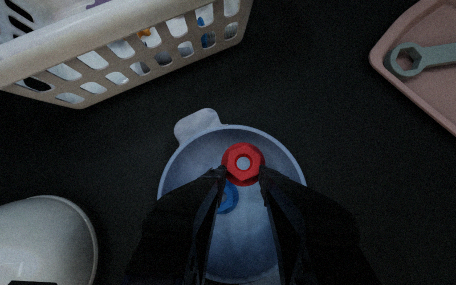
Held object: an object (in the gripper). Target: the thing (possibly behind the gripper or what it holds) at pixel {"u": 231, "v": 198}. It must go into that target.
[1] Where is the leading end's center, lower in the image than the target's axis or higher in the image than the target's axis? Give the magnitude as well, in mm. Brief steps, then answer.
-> Leading end at (243, 164), target at (231, 198)
Gap along the axis ≈ 0.9 mm
Pushed straight in, it lands at (243, 164)
Its miss has a component of 33.9 px toward the top of the picture
Scale that way ≈ 1.28 px/mm
Offset = 33.9 / 1.28 = 26.5 mm
So: higher, 26.5 mm
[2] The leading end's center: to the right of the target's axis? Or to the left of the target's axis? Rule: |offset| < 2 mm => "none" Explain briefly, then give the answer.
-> Leading end at (243, 164), target at (231, 198)
Gap along the axis ≈ 0.9 mm
Pushed straight in, it lands at (243, 164)
Its miss has a component of 11.5 px right
Scale that way ≈ 1.26 px/mm
Offset = 11.5 / 1.26 = 9.1 mm
So: right
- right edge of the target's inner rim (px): (305, 198)
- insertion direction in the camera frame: [0.04, 0.19, 0.98]
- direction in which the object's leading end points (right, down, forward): [0.05, 0.21, 0.98]
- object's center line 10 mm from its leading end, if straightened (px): (243, 163)
